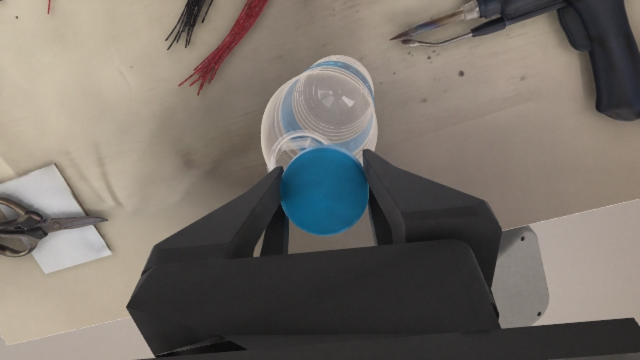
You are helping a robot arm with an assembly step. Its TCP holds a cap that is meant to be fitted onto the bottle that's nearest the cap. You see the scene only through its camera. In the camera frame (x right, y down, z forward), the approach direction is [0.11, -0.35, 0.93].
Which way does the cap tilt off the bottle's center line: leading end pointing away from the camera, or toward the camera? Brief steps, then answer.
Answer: If it were straight, the cap would be seen about 22° from end-on
It's seen about 11° from end-on
Its rear end leans 22 - 11 = 11° toward the camera, so its leading end points away from the camera
Answer: Away

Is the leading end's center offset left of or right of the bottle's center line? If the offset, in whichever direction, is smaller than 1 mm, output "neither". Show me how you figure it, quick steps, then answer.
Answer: Leading end at x=325, y=186, bottle at x=299, y=175
Gap along the axis ≈ 6.0 mm
Pushed straight on, it lands at x=326, y=180
Its miss has a component of 27.9 px right
Scale that way ≈ 2.48 px/mm
Offset = 27.9 / 2.48 = 11.2 mm
Answer: Right

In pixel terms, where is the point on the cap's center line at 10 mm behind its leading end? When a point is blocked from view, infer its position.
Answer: x=324, y=191

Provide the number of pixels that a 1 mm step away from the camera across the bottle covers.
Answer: 2.3

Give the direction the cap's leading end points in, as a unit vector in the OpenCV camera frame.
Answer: [0.06, -0.17, 0.98]
